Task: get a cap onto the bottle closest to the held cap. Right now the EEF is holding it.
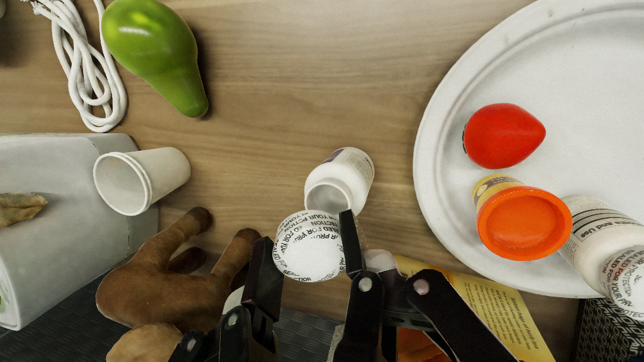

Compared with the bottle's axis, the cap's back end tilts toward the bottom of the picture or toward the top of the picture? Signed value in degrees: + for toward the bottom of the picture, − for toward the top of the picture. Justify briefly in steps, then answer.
Leading end at [311, 235]
10 mm back along its center line: [311, 248]
If it were straight, that would be at [305, 244]
The difference has a component of 3.9 px toward the bottom of the picture
At about 1.66 px/mm, that's 3.9 / 1.66 = 2.3 mm
Its back end leans asin(2.3 / 10) = 13° that way, so its leading end points toward the top of the picture
So: +13
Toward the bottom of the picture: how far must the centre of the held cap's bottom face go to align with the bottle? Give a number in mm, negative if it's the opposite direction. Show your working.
Leading end at [311, 235], bottle at [326, 204]
Gap along the axis ≈ 32.6 mm
Pushed straight on, it lands at [326, 210]
Its miss has a component of 6.0 px toward the bottom of the picture
Scale that way ≈ 1.38 px/mm
Offset = 6.0 / 1.38 = 4.3 mm
So: -4.3
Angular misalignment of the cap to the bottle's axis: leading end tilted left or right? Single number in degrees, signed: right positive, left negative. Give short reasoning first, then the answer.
Leading end at [311, 235]
10 mm back along its center line: [311, 248]
If it were straight, that would be at [305, 244]
The difference has a component of 5.3 px right
At about 1.84 px/mm, that's 5.3 / 1.84 = 2.9 mm
Its back end leans asin(2.9 / 10) = 17° that way, so its leading end points left
So: -17
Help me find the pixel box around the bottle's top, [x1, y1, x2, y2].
[304, 182, 350, 226]
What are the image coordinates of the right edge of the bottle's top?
[350, 207]
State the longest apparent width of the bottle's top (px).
48
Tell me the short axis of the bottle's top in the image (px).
42
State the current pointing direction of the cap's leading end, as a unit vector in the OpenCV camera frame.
[-0.02, -0.54, 0.84]
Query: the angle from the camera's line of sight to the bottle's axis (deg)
28
